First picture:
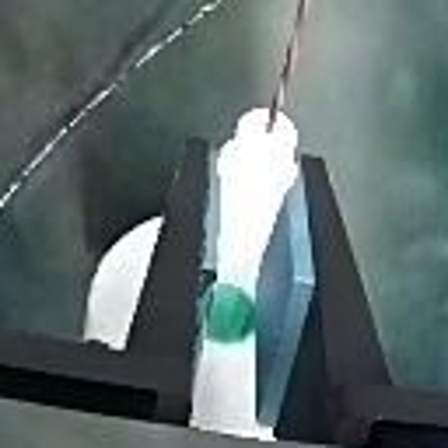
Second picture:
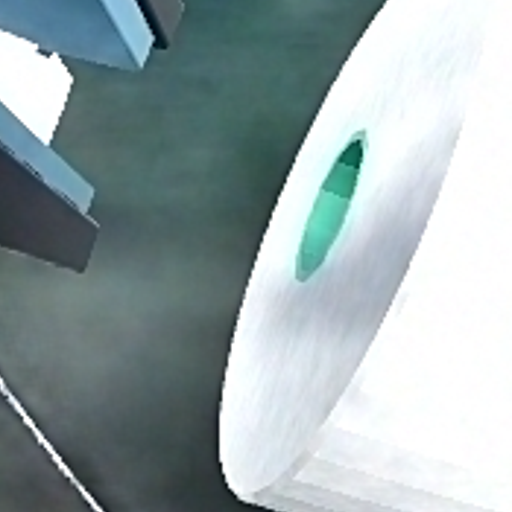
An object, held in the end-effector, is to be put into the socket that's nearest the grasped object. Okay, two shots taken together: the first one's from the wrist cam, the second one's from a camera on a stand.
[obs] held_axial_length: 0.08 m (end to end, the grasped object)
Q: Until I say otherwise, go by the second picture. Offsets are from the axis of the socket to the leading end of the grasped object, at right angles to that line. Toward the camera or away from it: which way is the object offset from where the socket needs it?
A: Toward

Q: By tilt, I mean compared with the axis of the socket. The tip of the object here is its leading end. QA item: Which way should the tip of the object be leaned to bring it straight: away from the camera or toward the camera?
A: The tip should be leaned 9.4° toward the camera.

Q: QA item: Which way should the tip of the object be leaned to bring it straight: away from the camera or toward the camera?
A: The tip should be leaned 9.4° toward the camera.

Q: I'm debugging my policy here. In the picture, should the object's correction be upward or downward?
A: Upward
